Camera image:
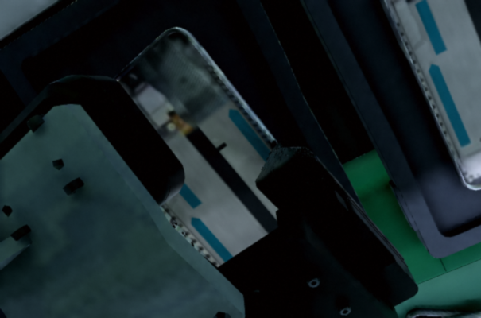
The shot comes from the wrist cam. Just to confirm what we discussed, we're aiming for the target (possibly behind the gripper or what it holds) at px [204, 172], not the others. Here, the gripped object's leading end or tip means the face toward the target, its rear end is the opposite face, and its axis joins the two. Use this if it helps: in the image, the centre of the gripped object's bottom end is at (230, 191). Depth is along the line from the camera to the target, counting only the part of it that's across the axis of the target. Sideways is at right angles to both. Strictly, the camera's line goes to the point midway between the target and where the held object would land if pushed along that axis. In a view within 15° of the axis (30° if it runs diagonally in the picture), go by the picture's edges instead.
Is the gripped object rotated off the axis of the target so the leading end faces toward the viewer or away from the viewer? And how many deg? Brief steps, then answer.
If it were straight, the gripped object would be seen about 22° from end-on
It's seen about 25° from end-on
Its rear end leans 25 - 22 = 3° away from the viewer, so its leading end points toward the viewer
Final answer: Toward, 3°
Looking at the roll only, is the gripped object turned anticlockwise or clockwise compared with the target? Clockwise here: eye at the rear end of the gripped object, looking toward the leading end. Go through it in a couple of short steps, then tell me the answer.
Across its leading end, its midline runs from (126, 69) to (320, 296)
Matched to the target, that would run from (148, 53) to (299, 306)
So it's rolled about 10° anticlockwise
Final answer: Anticlockwise
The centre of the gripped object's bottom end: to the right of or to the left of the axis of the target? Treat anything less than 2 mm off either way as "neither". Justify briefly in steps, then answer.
Leading end at (230, 191), target at (204, 172)
Gap along the axis ≈ 38.7 mm
Pushed straight in, it lands at (238, 170)
Its miss has a component of 29.8 px to the right
Scale that way ≈ 1.55 px/mm
Offset = 29.8 / 1.55 = 19.2 mm
Final answer: Right
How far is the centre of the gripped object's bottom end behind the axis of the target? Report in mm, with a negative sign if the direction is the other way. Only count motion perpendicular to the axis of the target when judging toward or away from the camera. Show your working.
Leading end at (230, 191), target at (204, 172)
Gap along the axis ≈ 38.7 mm
Pushed straight in, it lands at (238, 170)
Its miss has a component of 17.3 px toward the viewer
Scale that way ≈ 1.46 px/mm
Offset = 17.3 / 1.46 = 11.8 mm
Final answer: -11.8
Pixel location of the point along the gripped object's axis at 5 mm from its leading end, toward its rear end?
(229, 195)
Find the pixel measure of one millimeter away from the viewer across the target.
1.4
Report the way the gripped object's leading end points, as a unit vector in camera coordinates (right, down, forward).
[0.10, -0.32, 0.94]
